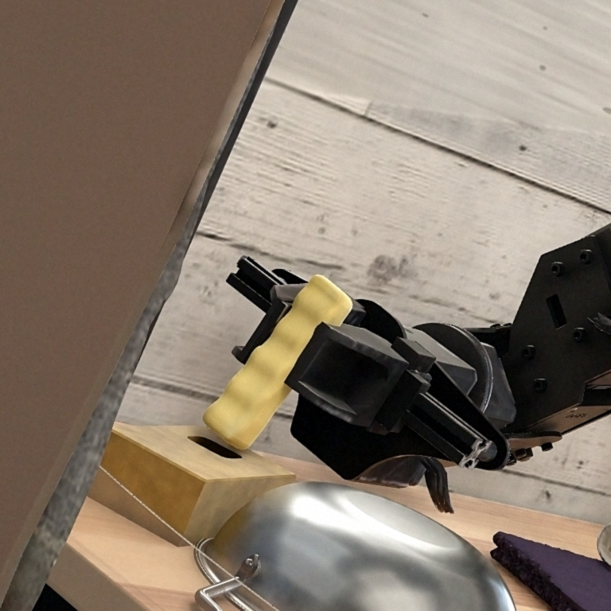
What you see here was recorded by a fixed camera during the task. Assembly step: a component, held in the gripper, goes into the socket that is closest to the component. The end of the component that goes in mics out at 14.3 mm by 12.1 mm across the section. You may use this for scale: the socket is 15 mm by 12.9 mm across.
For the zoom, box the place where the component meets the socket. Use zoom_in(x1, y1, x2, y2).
zoom_in(120, 280, 350, 510)
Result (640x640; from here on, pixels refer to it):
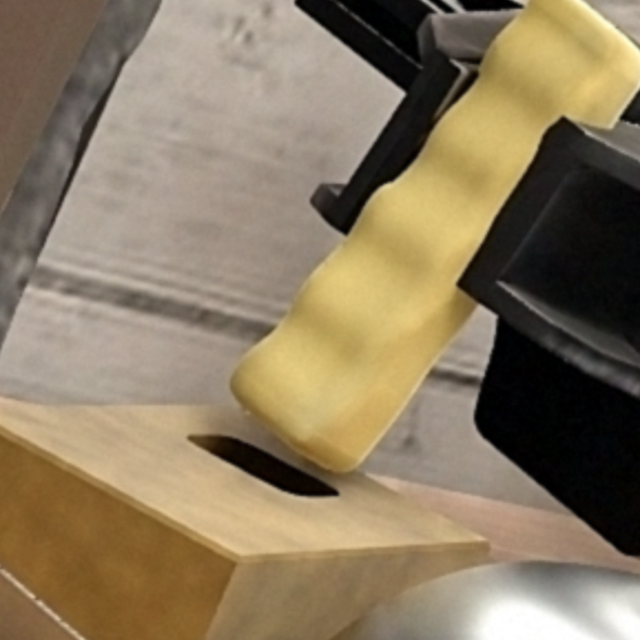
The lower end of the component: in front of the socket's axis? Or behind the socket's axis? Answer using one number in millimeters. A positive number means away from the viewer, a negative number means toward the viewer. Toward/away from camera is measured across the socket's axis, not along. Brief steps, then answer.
Lower end at (282, 436), socket at (263, 465)
Gap along the axis ≈ 3.5 mm
Pushed straight in, it lands at (269, 466)
Its miss has a component of 1.3 px away from the viewer
Scale that way ≈ 1.97 px/mm
Offset = 1.3 / 1.97 = 0.7 mm
Answer: 0.7
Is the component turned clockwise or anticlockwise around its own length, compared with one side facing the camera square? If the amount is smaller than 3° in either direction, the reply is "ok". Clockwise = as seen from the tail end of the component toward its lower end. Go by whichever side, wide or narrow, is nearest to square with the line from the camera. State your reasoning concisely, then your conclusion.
Across its lower end, its midline runs from (240, 400) to (324, 473)
Square to the camera, that would run from (230, 397) to (334, 476)
So it's rolled about 32° clockwise
Answer: clockwise
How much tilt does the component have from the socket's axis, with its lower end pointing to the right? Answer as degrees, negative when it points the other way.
-14
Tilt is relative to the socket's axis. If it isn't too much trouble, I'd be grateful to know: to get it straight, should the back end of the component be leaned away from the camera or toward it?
Toward
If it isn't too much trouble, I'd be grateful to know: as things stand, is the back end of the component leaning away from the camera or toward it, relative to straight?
Away
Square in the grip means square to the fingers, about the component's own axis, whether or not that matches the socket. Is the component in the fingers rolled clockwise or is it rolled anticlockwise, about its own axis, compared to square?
clockwise
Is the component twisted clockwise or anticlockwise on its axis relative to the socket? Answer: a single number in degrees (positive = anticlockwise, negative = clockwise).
-10
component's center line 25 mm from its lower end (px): (428, 244)
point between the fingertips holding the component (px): (473, 169)
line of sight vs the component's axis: 85°
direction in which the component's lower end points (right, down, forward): [-0.61, 0.80, 0.02]
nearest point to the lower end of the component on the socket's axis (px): (276, 435)
